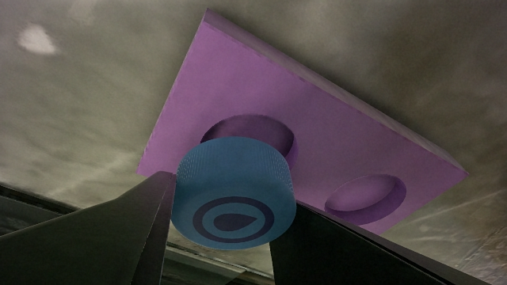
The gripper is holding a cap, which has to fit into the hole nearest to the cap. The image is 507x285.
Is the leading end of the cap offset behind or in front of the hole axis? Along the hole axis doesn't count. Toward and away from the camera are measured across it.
in front
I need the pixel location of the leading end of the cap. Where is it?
(233, 180)
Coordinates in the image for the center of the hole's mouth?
(248, 156)
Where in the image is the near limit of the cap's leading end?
(230, 136)
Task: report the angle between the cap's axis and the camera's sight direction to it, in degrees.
48
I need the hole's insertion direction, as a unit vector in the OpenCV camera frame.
[-0.07, -0.63, 0.78]
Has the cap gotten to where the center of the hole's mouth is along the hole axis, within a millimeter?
no
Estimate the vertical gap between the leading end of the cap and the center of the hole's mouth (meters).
0.0149
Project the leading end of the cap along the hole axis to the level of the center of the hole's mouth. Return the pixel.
(233, 147)
